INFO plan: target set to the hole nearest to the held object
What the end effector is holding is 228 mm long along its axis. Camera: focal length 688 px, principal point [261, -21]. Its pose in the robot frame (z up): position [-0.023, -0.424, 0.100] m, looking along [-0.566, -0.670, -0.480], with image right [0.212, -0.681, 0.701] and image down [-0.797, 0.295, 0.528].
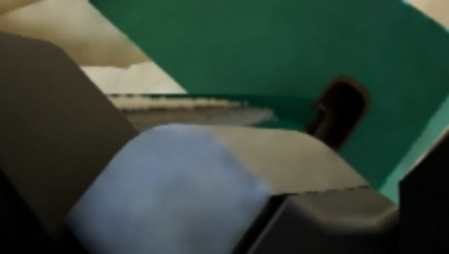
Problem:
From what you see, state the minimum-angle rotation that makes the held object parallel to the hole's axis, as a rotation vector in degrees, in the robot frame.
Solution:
[-1, 1, -4]

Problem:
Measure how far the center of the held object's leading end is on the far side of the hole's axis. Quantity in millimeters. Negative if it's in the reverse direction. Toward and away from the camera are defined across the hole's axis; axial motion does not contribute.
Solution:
+3

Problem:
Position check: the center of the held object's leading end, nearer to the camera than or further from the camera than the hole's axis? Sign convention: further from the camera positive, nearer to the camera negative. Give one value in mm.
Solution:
+3

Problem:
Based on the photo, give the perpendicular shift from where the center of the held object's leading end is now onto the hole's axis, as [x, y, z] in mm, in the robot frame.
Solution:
[2.8, -2.2, 1.8]

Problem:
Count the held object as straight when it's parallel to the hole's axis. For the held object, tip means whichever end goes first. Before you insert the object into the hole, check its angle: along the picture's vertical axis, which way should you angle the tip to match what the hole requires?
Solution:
Down

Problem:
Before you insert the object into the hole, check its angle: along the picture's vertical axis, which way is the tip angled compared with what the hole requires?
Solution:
Up

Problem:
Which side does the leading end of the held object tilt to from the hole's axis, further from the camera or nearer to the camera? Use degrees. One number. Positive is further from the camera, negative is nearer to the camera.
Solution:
-0.6

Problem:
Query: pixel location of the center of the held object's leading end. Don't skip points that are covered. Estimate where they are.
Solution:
[306, 128]

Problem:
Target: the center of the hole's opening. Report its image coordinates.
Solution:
[329, 122]

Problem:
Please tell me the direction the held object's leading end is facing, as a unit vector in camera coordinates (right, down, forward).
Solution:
[0.43, 0.18, 0.88]

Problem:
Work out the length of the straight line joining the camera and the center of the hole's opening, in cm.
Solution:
15.9 cm

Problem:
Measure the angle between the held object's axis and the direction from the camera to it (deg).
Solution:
21.9°

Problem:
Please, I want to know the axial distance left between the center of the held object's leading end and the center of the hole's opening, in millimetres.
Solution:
5 mm

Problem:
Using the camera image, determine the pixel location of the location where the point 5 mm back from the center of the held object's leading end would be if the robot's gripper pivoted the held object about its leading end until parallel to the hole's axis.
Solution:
[298, 127]

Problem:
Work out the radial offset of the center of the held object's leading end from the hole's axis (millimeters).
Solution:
4 mm
